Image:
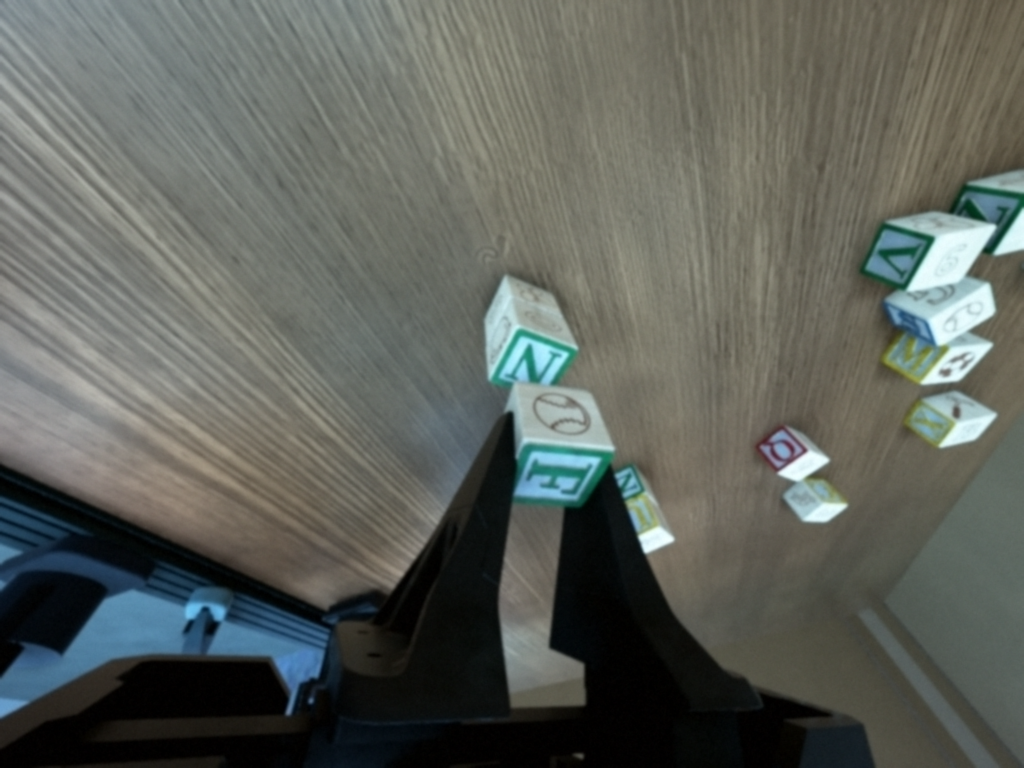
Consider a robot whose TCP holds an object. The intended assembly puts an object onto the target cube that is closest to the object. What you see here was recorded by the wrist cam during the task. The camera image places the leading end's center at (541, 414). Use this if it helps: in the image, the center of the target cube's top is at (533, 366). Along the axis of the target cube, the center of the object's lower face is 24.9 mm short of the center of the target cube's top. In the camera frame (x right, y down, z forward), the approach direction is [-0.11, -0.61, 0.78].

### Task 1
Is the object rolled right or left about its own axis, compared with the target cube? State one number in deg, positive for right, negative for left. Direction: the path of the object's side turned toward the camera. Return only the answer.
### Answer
-11.3
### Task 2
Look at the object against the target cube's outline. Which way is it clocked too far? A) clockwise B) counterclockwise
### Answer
B
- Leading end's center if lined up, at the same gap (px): (543, 404)
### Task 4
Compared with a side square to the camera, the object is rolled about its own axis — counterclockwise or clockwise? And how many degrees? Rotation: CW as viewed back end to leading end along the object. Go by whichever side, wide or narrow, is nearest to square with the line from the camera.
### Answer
26.7 degrees clockwise
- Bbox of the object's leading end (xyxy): [496, 379, 590, 443]
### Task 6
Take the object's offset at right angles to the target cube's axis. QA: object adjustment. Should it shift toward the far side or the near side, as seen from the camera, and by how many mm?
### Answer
Near side, 4.6 mm
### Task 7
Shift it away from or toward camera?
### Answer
Toward
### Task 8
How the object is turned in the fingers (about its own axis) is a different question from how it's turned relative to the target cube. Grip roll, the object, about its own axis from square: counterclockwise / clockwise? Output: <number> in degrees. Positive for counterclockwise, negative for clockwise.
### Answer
12.0
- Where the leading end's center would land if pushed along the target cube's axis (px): (531, 375)
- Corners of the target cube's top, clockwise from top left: (517, 327), (579, 350), (546, 399), (489, 382)
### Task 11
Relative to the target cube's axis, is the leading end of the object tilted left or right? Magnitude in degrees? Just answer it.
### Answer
0.6 degrees right
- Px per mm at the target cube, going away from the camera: 1.9
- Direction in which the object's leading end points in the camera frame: [-0.10, -0.62, 0.78]
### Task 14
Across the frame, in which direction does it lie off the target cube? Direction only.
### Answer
left
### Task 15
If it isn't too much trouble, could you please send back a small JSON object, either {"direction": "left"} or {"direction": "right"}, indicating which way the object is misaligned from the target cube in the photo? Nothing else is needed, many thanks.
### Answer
{"direction": "left"}
